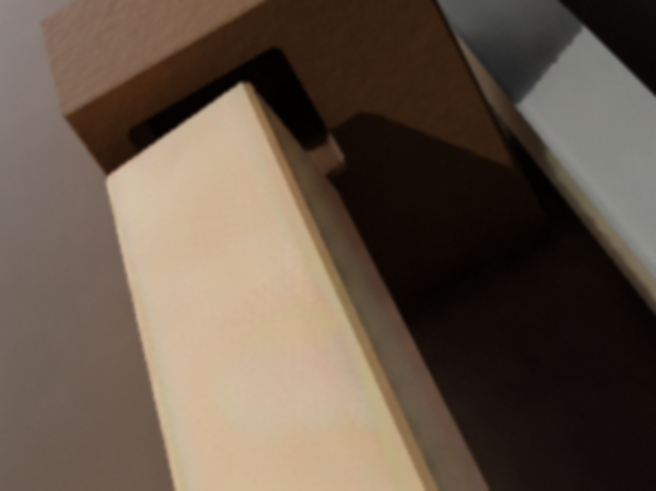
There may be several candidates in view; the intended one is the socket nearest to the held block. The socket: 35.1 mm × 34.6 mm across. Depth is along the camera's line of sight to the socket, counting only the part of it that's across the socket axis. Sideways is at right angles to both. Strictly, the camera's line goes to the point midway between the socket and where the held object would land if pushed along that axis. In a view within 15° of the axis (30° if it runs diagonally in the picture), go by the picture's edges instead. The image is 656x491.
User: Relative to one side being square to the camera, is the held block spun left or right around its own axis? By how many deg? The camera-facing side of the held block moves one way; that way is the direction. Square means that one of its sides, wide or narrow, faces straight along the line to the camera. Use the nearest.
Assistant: Left, 17°
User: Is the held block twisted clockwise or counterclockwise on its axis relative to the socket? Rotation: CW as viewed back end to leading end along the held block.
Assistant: Counterclockwise
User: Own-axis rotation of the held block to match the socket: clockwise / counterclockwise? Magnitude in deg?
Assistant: Clockwise, 7°
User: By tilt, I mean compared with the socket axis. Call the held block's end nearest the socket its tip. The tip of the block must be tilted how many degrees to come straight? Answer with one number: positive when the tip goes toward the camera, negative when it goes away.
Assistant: +2°
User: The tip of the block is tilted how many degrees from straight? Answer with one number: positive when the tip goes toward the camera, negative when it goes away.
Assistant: -2°
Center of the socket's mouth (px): (240, 150)
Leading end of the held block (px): (223, 184)
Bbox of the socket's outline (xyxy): [124, 43, 350, 250]
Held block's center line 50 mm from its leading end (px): (286, 356)
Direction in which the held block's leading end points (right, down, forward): [-0.16, -0.40, 0.90]
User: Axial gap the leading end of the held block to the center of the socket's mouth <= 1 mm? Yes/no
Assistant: No
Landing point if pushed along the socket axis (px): (212, 158)
